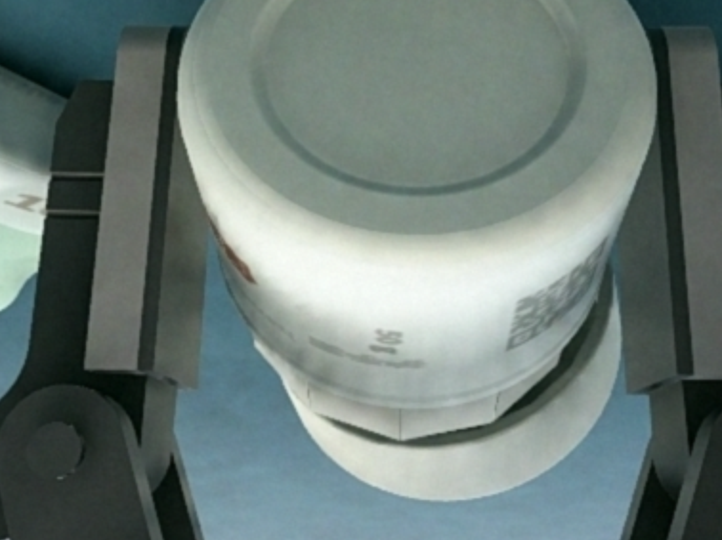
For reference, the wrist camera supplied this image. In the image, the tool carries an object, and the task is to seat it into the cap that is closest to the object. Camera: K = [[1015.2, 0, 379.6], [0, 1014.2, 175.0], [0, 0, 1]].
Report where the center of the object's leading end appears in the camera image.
(409, 277)
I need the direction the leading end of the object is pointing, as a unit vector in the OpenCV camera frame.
[0.01, 0.54, 0.84]
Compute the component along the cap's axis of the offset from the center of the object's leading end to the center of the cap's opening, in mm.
6.4 mm
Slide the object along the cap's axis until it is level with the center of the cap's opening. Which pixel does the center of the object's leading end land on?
(417, 300)
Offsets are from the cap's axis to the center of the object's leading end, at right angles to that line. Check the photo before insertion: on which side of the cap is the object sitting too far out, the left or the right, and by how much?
The left, 3.0 mm
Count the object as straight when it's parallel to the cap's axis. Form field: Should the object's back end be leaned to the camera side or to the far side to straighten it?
The back end should be leaned 6.9° to the far side.
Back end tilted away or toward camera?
toward
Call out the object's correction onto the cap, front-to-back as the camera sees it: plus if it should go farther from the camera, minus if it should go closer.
+2.4 mm
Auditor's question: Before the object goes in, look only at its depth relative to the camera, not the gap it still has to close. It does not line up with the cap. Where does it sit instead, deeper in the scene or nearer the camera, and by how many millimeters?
Nearer the camera, 2.4 mm
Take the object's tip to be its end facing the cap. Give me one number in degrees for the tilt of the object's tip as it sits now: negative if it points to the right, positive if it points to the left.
+9.2°
